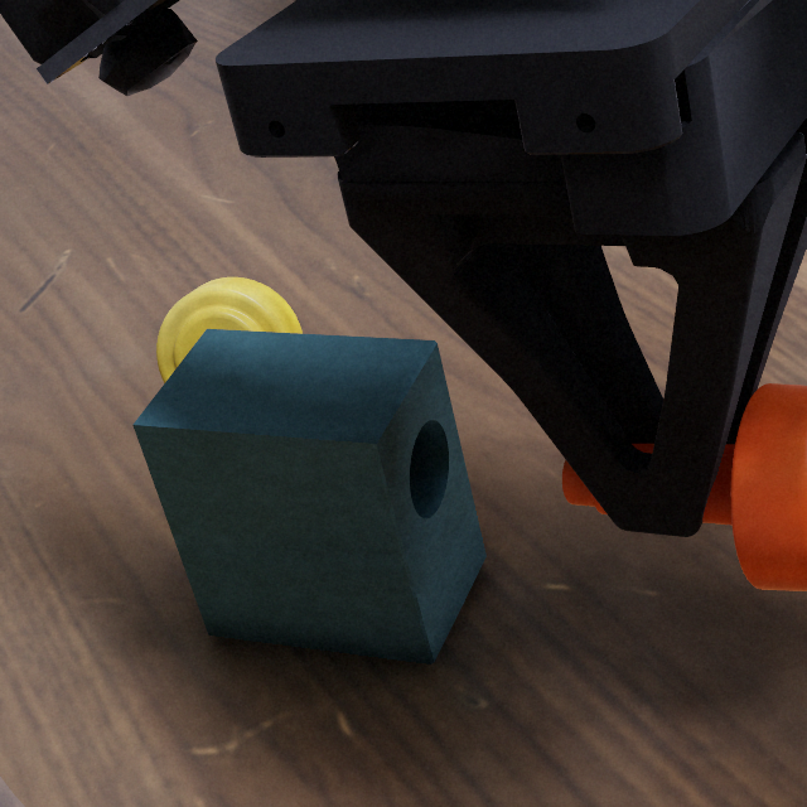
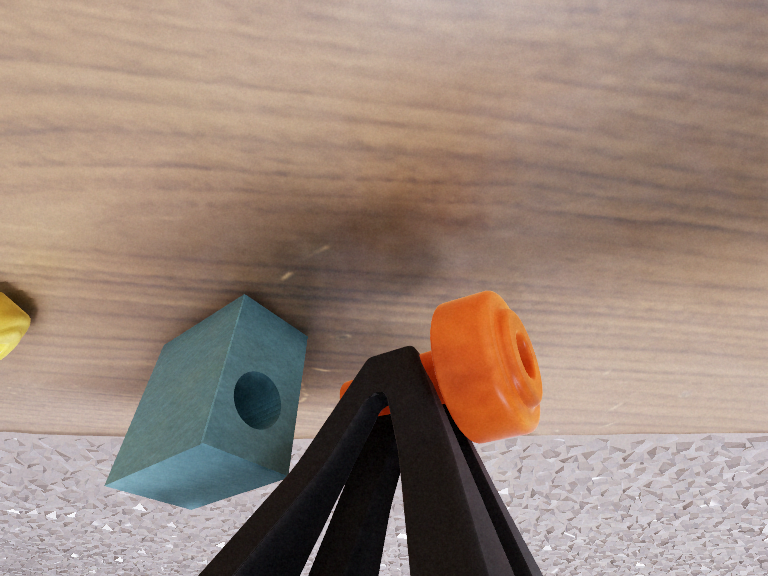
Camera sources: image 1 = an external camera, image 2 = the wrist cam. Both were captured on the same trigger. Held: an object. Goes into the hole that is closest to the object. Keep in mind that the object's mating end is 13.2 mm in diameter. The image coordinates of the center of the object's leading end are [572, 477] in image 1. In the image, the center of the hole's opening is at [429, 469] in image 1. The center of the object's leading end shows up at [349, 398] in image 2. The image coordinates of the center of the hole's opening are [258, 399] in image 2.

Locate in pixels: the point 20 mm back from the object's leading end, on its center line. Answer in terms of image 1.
[680, 482]
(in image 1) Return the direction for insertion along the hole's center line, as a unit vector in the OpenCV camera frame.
[-0.91, -0.06, 0.41]
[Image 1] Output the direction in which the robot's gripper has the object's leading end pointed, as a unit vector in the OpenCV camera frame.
[-0.87, -0.02, 0.50]
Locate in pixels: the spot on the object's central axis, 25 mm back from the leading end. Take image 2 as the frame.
[428, 379]
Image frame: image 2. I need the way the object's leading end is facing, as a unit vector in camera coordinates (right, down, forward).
[-0.83, 0.32, 0.46]
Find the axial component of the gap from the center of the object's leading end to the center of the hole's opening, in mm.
32
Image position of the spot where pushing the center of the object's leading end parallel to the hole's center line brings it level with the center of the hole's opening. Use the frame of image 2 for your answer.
[272, 430]
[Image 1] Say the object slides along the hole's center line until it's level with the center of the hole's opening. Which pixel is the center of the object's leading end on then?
[407, 463]
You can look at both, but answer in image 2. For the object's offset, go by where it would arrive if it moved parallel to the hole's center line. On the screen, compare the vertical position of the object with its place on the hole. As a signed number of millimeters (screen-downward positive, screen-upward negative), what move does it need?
-10 mm
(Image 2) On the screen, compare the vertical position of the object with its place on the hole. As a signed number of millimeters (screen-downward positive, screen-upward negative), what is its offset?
+10 mm
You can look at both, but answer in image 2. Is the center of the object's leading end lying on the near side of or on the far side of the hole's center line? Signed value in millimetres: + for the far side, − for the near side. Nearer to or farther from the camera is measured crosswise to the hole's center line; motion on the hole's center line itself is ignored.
1
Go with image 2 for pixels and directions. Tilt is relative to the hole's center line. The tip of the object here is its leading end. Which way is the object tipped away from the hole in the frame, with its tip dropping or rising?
rising
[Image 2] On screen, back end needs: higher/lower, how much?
Higher, 6°
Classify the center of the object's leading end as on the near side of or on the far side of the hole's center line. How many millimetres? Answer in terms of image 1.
10 mm to the near side
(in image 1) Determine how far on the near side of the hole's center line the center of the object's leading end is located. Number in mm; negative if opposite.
10
